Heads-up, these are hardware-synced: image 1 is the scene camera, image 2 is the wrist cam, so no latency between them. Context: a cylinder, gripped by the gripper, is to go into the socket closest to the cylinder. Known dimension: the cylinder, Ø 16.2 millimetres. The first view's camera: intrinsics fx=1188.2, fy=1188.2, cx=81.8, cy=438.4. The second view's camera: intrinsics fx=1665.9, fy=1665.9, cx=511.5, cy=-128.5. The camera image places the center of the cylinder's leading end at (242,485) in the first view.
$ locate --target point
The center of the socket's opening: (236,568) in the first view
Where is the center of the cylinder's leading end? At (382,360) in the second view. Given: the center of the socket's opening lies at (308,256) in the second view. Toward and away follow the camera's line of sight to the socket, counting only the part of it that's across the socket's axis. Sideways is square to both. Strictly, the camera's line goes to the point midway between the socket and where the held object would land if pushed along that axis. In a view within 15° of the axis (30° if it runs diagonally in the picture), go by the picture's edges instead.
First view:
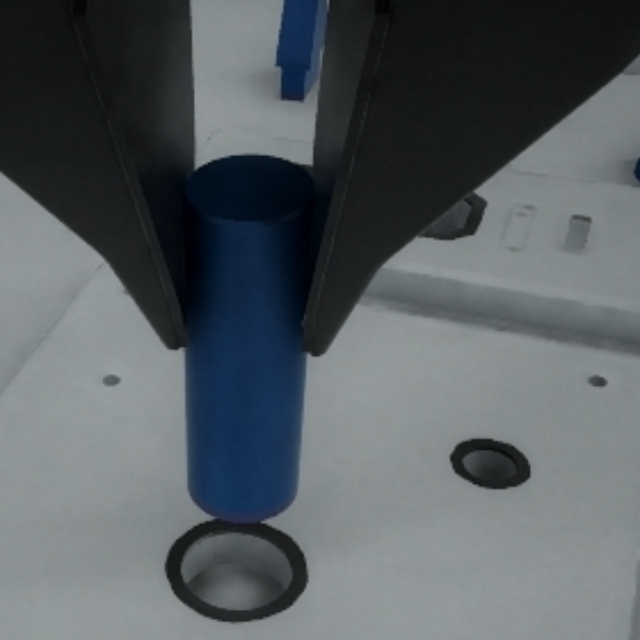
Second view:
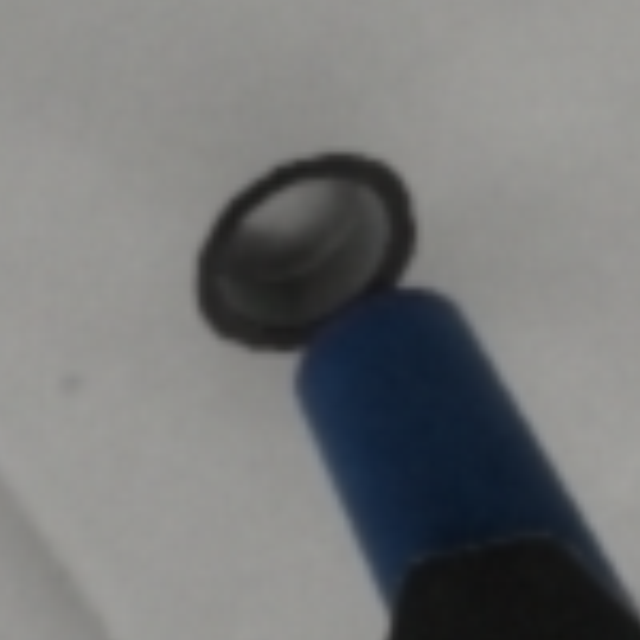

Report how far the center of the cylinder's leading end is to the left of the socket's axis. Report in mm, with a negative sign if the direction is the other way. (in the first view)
-0.4

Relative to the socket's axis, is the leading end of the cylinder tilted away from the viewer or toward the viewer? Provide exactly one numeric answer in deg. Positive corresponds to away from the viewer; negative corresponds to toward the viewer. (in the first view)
3

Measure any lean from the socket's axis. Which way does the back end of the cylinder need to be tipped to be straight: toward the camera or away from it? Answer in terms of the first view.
The back end needs to be tipped away from the camera.

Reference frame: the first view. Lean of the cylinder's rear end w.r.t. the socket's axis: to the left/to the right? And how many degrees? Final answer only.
left, 1°

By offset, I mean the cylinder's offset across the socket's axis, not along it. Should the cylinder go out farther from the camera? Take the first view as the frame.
No

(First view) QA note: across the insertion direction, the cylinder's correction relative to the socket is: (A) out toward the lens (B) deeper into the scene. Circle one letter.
A
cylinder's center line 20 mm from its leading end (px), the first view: (244,380)
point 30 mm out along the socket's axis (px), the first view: (242,418)
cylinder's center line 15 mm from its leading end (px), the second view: (445,483)
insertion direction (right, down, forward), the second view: [-0.43, -0.38, 0.81]
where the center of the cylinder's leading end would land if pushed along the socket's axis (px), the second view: (317,251)
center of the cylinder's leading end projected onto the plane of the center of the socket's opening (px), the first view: (239,564)
